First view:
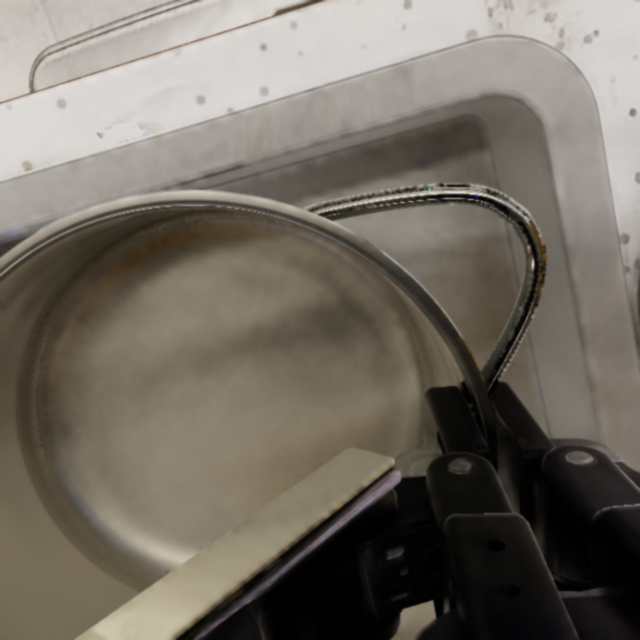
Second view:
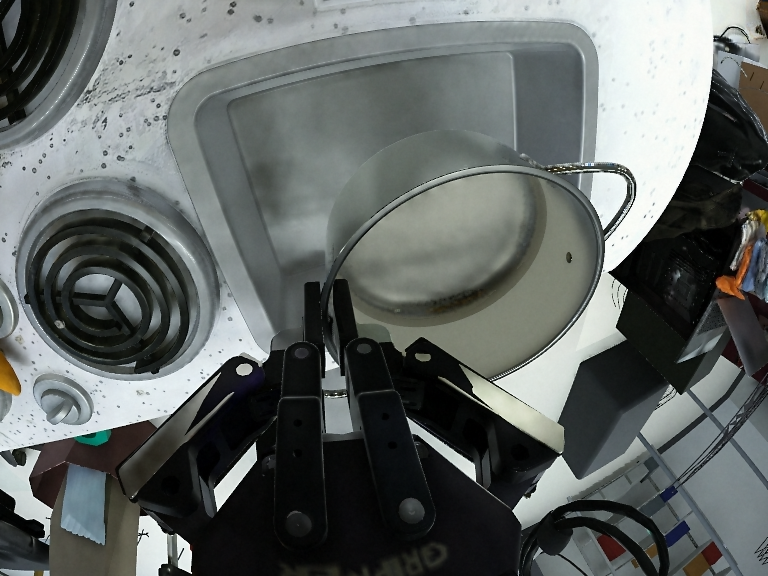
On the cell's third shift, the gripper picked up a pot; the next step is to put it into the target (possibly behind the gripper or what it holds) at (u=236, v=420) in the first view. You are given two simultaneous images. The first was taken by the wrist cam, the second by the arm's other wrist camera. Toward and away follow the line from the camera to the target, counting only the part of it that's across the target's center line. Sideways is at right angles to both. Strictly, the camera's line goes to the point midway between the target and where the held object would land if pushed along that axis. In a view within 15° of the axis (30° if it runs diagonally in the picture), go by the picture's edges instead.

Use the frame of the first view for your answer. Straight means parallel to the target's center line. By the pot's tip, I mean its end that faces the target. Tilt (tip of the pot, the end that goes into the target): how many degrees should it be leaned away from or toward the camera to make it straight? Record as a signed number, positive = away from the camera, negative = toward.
-9.1°

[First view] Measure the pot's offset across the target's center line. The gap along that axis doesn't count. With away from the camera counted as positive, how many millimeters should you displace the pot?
16.0 mm

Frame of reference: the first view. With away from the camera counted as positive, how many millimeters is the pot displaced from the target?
-16.0 mm

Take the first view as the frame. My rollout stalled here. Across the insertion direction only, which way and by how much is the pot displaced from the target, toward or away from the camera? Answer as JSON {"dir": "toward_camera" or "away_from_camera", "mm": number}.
{"dir": "toward_camera", "mm": 16.0}

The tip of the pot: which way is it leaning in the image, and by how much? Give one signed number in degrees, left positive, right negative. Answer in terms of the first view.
2.3°

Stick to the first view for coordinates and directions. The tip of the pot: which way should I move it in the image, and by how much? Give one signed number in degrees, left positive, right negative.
-2.3°

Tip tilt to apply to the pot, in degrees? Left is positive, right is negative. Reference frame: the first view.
-2.3°
